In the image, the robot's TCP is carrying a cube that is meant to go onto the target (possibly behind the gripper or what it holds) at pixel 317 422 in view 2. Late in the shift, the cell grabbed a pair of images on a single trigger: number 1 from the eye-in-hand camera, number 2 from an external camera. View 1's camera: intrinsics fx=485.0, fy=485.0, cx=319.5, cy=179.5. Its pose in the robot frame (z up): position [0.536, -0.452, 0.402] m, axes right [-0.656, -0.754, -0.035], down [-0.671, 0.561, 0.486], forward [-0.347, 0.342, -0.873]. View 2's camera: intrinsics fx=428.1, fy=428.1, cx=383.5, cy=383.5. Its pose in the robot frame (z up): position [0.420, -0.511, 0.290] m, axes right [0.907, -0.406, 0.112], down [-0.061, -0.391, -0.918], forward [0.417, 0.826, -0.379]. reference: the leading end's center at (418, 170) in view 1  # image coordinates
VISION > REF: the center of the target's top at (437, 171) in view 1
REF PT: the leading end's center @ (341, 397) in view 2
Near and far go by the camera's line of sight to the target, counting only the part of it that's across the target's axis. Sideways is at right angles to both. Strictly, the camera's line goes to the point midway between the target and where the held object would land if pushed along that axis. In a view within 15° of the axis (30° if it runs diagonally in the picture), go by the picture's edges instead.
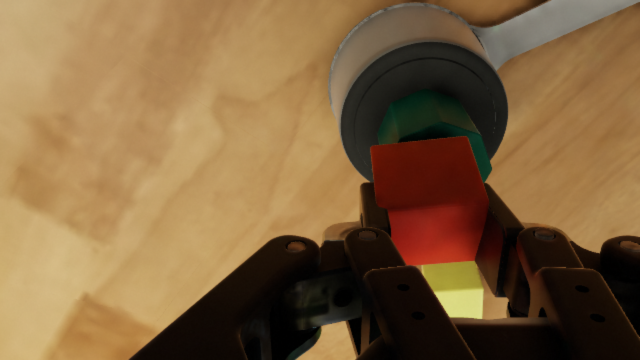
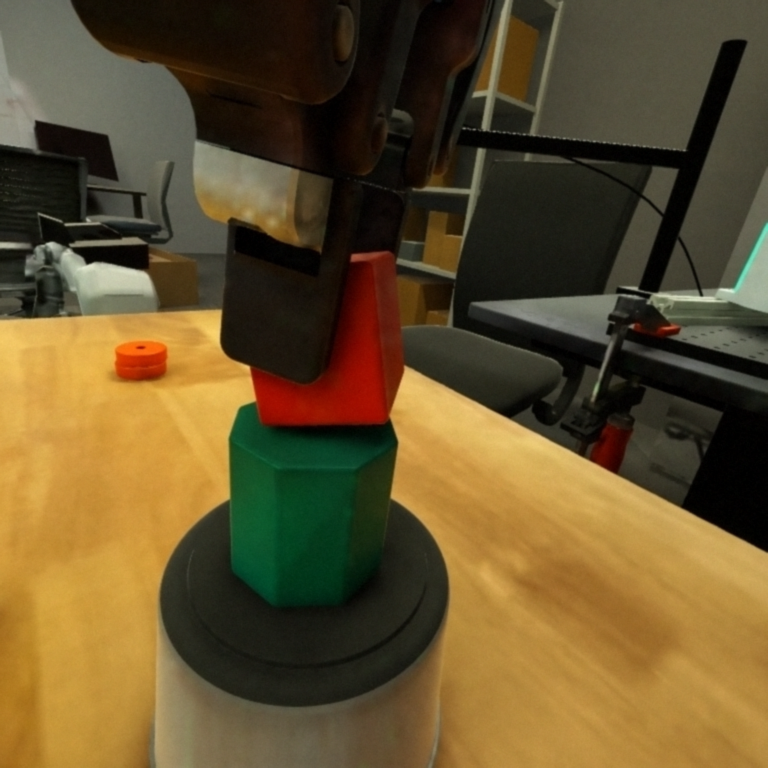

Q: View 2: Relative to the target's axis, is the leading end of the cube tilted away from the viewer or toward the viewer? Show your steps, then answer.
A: Leading end at (341, 397)
10 mm back along its center line: (335, 358)
If it were straight, that would be at (344, 359)
The difference has a component of 0.9 px away from the viewer
At about 1.41 px/mm, that's 0.9 / 1.41 = 0.6 mm
Its tail end leans asin(0.6 / 10) = 3° that way, so its leading end points toward the viewer
Answer: toward

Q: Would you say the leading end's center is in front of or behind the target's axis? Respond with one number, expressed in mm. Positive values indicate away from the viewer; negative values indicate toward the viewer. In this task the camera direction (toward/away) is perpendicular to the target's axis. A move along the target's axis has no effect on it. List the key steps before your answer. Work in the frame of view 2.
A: View 2: leading end at (341, 397), target at (317, 422)
View 1: leading end at (418, 170), target at (437, 171)
Let g be the gap along the axis, d the offset away from view 2's camera, and s the offset to the right in view 2
s ≈ 5.3 mm
In view 2 it looks 6.5 mm out along the axis: 0.88 g + 0.47 d - 0.01 s = 6.5
In view 1 it looks -6.1 mm across the axis (right is positive): -1.0 d + 0.04 s = -6.1
Solving: g = 4.1 mm, d = 6.3 mm
Answer: +6.3

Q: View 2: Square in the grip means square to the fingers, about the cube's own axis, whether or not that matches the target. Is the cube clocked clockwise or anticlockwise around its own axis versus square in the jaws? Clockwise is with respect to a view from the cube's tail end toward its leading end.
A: anticlockwise

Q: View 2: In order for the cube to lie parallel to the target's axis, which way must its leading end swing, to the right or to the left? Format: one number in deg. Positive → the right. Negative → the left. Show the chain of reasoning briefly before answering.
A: Leading end at (341, 397)
10 mm back along its center line: (335, 358)
If it were straight, that would be at (344, 359)
The difference has a component of 8.4 px to the left
At about 4.21 px/mm, that's 8.4 / 4.21 = 2.0 mm
Its tail end leans asin(2.0 / 10) = 12° that way, so its leading end points to the right
Answer: -12
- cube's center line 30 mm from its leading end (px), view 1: (431, 231)
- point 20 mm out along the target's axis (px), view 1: (448, 199)
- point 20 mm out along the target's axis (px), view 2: (321, 341)
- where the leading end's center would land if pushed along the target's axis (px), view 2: (339, 412)
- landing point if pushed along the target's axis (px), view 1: (417, 165)

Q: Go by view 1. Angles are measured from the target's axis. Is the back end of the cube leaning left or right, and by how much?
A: Left, 4°

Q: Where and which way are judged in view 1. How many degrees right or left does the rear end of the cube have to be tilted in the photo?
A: 4° right.

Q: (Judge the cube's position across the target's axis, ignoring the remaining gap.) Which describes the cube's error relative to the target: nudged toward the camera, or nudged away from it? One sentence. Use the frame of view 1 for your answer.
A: It's nudged toward the camera.

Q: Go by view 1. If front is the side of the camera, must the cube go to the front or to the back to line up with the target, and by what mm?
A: To the back, 5.3 mm.
